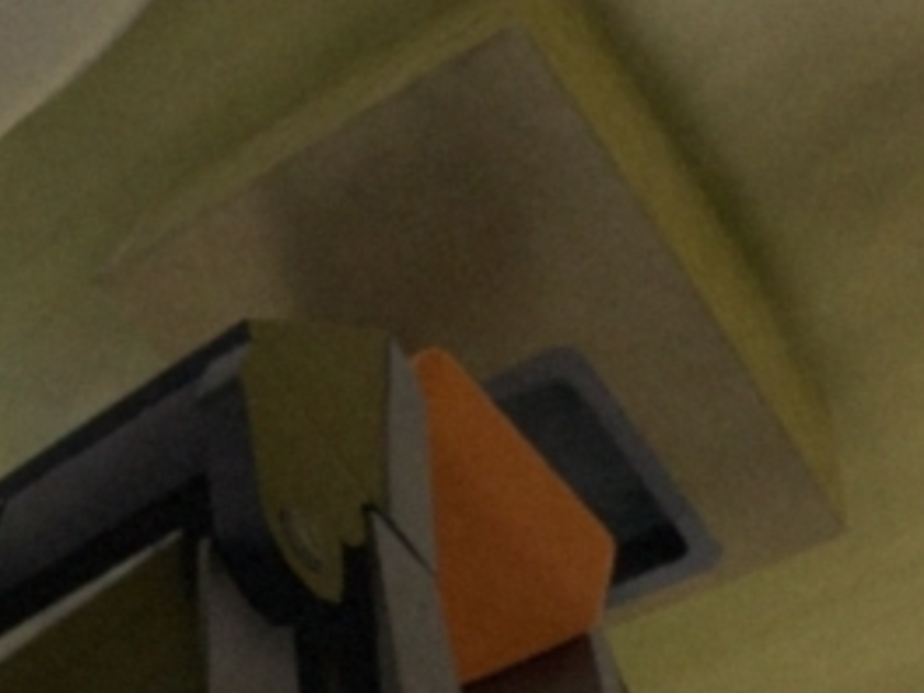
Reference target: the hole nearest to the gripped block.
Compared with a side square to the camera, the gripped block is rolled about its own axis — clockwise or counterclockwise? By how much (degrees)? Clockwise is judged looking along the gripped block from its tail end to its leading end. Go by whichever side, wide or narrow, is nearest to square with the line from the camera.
clockwise, 31°

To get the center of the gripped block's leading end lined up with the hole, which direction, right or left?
right

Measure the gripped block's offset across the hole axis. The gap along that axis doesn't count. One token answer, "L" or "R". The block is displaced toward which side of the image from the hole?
L

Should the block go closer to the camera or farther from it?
Farther

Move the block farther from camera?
Yes

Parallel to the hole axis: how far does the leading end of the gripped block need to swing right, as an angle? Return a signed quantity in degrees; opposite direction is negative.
-6

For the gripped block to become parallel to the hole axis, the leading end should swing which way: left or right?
left

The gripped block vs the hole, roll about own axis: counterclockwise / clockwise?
counterclockwise

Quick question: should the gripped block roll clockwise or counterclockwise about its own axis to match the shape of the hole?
clockwise
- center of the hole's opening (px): (521, 515)
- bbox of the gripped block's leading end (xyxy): [244, 334, 622, 637]
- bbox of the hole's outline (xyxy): [345, 371, 695, 636]
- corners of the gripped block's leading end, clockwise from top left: (244, 460), (440, 334), (622, 539), (419, 637)
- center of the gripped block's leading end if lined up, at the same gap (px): (505, 624)
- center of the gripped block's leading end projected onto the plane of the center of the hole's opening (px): (453, 396)
